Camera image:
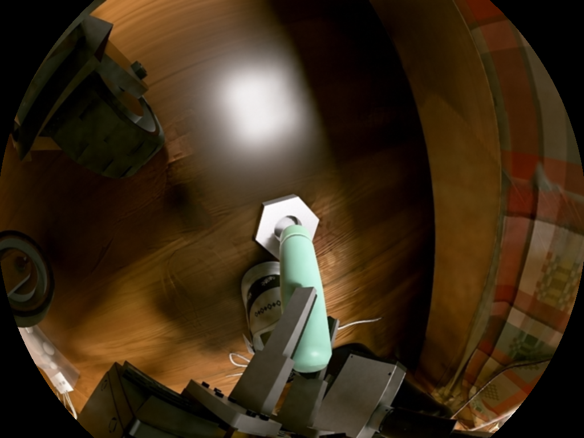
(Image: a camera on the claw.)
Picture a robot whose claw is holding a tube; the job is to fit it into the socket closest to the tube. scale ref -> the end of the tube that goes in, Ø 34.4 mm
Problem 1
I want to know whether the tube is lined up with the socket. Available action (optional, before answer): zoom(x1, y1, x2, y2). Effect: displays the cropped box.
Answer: zoom(260, 190, 380, 310)
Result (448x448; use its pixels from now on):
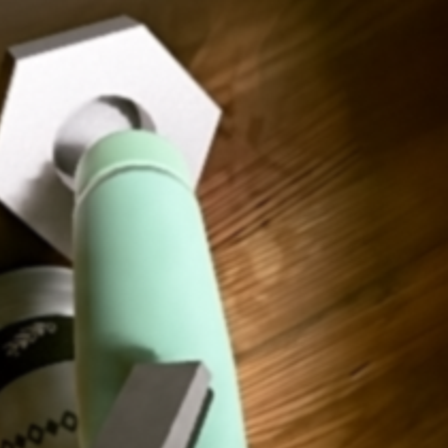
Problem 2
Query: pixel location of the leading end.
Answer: (131, 177)
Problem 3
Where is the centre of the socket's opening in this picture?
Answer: (106, 147)
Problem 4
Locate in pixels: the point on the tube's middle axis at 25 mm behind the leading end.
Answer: (136, 219)
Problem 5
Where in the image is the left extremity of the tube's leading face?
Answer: (76, 177)
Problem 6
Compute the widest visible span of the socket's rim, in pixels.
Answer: 109 px
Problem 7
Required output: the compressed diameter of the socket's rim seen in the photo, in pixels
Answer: 99 px
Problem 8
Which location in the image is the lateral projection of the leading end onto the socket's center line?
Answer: (132, 178)
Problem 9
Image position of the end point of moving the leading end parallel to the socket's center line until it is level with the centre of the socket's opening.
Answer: (105, 147)
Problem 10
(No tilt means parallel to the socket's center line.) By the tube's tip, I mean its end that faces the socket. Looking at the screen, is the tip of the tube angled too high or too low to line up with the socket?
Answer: Too high
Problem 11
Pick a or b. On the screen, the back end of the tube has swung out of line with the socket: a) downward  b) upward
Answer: a
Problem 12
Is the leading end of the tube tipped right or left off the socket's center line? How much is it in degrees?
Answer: Right, 14.0°
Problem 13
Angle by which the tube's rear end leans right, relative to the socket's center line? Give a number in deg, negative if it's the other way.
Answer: -14.0
